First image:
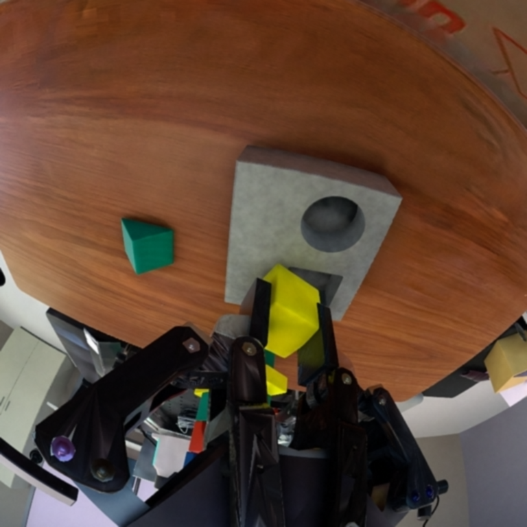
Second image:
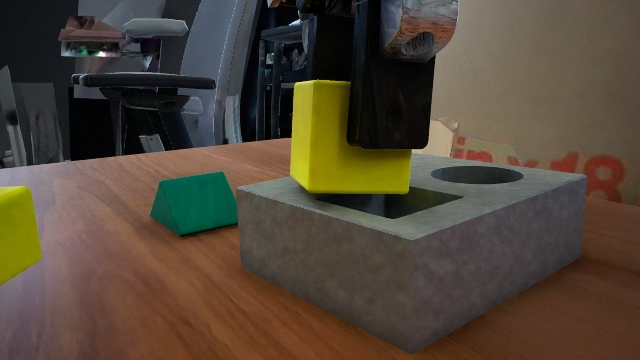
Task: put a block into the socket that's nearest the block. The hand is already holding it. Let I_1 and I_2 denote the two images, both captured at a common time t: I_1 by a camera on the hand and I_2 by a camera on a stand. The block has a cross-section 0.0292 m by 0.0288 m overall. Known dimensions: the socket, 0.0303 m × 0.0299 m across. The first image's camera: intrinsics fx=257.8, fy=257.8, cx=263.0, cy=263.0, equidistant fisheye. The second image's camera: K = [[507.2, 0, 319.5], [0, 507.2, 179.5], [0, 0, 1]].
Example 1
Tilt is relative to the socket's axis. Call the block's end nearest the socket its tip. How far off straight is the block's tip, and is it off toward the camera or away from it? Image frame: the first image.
6°, away from the camera
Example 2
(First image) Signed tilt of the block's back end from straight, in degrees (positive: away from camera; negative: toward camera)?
-6°
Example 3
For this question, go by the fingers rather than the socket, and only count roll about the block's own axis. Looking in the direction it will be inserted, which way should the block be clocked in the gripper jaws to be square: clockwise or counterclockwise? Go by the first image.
Counterclockwise
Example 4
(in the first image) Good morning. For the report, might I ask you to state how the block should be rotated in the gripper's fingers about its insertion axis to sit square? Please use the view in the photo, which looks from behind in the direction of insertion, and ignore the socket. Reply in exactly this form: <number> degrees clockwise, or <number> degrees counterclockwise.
10 degrees counterclockwise
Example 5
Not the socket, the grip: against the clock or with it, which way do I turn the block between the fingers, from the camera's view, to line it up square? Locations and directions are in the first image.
against
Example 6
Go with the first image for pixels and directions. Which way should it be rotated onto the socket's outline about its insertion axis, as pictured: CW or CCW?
CCW
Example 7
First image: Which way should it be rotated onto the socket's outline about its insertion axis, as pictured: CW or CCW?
CCW
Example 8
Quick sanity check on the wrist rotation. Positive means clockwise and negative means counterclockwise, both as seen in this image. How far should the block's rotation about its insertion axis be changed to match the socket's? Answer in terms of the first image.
-27°
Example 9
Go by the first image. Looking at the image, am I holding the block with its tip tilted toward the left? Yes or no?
Yes
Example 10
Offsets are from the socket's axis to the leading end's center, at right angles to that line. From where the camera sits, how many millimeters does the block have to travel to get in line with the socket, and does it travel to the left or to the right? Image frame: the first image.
14.9 mm, to the right
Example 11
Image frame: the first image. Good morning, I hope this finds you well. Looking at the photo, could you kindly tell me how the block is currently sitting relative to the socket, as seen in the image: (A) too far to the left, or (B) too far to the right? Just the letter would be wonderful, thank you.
A
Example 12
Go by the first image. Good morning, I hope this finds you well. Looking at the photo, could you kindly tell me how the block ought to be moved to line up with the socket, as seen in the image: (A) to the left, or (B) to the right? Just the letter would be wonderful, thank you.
B
